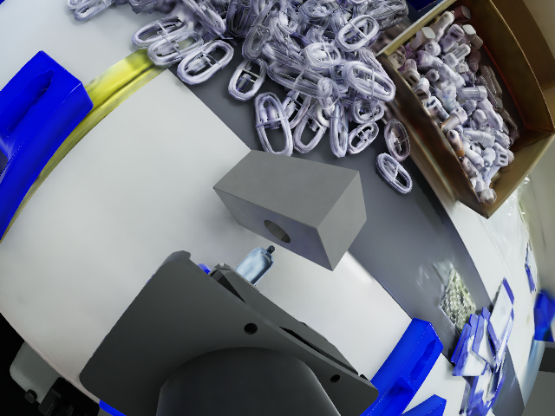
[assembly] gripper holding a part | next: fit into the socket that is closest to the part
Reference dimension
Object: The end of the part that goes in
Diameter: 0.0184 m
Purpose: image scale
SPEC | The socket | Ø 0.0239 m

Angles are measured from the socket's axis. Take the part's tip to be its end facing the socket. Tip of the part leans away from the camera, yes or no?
No

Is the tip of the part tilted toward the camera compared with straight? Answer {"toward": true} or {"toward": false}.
{"toward": true}

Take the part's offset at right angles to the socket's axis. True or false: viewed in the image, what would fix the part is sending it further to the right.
False

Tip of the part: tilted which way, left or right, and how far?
4° to the right
